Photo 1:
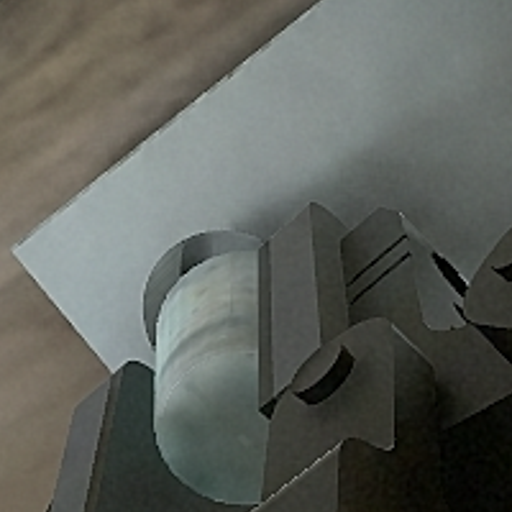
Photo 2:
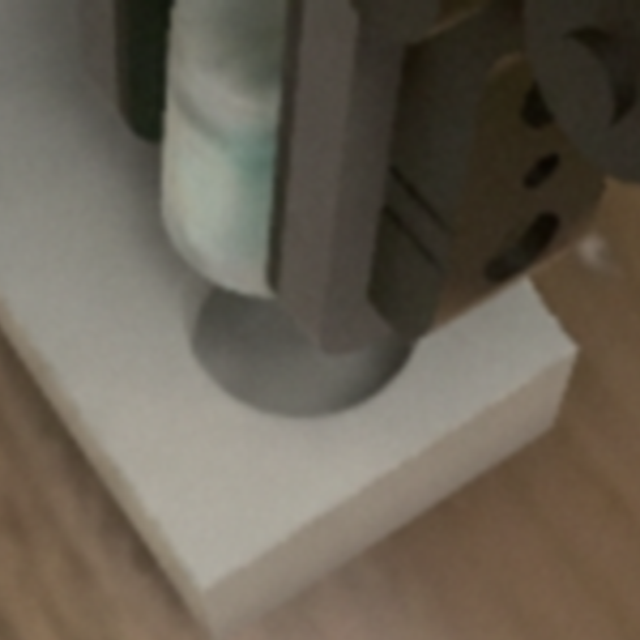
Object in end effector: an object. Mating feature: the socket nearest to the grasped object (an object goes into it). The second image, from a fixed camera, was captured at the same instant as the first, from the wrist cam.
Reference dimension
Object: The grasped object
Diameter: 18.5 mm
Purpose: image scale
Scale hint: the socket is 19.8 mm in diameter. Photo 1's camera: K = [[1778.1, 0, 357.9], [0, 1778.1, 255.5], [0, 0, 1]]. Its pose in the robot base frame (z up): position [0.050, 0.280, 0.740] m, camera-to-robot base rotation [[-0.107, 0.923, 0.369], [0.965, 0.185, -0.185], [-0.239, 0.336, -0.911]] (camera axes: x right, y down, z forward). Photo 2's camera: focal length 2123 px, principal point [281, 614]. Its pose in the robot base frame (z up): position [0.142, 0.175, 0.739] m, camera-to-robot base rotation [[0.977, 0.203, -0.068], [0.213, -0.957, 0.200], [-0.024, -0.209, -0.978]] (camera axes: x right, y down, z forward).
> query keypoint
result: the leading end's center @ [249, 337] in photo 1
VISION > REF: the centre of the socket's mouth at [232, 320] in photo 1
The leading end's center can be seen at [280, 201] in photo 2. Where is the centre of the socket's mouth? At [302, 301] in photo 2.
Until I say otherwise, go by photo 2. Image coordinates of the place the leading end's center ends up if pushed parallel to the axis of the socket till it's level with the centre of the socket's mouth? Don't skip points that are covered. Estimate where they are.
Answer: [283, 244]

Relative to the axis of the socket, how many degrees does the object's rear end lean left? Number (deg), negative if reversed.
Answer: -3.3

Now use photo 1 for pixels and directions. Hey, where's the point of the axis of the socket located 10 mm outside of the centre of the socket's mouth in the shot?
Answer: [201, 357]

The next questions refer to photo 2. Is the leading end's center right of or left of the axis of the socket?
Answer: left

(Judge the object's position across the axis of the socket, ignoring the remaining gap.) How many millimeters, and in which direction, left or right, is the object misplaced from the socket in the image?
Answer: 1.3 mm, left

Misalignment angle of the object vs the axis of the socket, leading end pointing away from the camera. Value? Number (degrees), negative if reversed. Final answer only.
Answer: -15.6

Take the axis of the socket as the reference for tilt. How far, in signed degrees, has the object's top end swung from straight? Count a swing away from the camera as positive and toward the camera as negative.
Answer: +15.6°

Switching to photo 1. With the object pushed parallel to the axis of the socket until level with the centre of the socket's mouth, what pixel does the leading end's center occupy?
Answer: [274, 305]

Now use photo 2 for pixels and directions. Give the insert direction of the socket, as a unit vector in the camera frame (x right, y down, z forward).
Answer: [0.02, 0.21, 0.98]

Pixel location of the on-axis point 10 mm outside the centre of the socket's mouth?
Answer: [301, 255]

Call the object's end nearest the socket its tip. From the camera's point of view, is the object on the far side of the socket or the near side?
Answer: The far side
